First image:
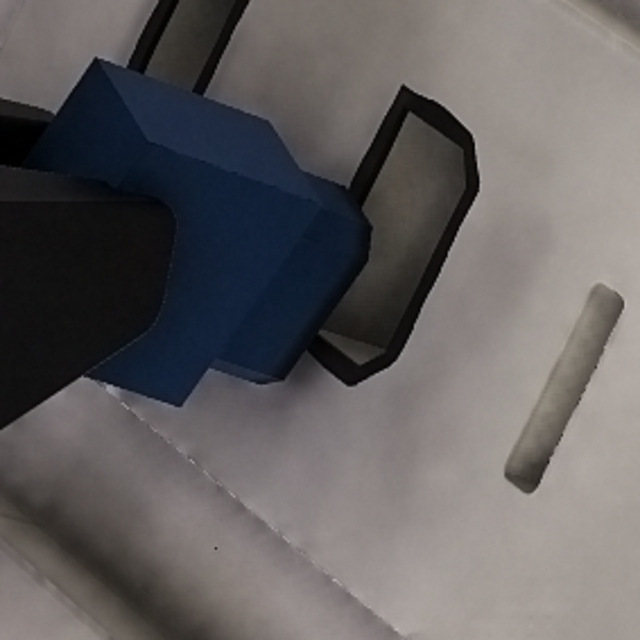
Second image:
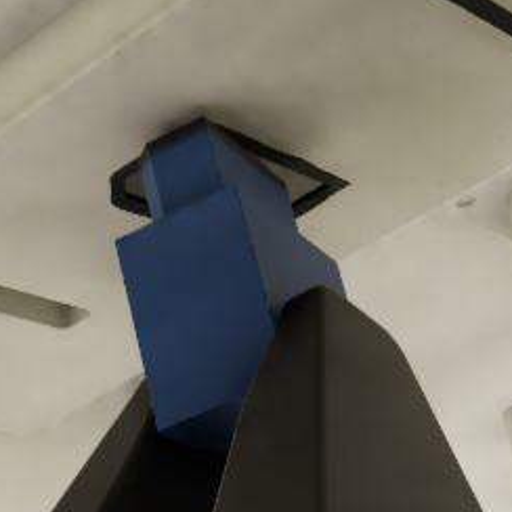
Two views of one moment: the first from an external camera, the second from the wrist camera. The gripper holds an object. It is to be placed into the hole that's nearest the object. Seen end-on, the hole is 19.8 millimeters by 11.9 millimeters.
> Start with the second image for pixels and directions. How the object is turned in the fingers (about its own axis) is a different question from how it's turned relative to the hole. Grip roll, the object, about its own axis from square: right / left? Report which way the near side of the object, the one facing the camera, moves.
right

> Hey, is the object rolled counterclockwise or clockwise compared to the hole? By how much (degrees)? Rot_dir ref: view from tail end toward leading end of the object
14° clockwise

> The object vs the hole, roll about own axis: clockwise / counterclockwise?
clockwise

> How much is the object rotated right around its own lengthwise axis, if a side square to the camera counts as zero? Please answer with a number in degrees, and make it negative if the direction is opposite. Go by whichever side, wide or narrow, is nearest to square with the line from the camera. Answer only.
-21

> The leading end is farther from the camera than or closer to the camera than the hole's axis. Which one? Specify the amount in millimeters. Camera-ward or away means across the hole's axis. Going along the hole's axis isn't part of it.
7.9 mm closer

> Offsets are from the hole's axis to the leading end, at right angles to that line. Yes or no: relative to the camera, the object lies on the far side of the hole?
No

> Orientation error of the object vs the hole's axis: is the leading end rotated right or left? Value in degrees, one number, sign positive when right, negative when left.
-1

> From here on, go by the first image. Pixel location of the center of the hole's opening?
(388, 241)

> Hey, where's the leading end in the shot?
(308, 292)

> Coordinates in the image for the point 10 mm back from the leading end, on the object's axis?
(213, 259)

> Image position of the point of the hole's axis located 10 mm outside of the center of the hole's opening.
(294, 210)

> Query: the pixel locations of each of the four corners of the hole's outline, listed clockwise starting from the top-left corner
(403, 105), (479, 159), (372, 379), (298, 322)

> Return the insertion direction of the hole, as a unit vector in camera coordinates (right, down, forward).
[0.69, 0.29, 0.67]

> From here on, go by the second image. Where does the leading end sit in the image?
(208, 168)

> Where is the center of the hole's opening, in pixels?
(221, 188)

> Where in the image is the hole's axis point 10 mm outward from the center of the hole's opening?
(243, 280)

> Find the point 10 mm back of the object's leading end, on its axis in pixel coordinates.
(233, 263)

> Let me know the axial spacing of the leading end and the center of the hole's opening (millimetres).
2.0

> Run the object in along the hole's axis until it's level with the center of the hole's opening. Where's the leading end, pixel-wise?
(204, 150)

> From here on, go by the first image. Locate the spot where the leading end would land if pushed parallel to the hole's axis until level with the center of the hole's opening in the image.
(326, 298)
